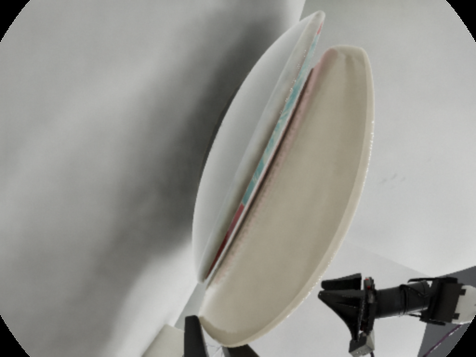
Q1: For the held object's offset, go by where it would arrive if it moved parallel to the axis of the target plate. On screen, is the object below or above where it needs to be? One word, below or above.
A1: below
